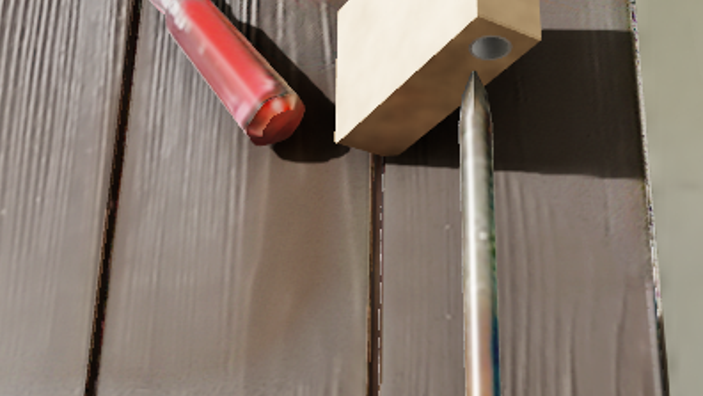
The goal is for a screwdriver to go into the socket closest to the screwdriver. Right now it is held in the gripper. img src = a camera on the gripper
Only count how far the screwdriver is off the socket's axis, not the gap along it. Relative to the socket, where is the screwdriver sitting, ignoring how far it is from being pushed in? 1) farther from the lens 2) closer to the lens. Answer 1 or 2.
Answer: 2
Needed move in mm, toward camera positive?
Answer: -1.7 mm
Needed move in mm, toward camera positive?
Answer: -1.7 mm
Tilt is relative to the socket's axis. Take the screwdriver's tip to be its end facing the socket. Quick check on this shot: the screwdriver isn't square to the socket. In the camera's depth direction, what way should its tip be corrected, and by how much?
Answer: Away from the camera, 4.9°
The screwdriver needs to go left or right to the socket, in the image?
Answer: Right
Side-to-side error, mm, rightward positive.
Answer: -3.0 mm
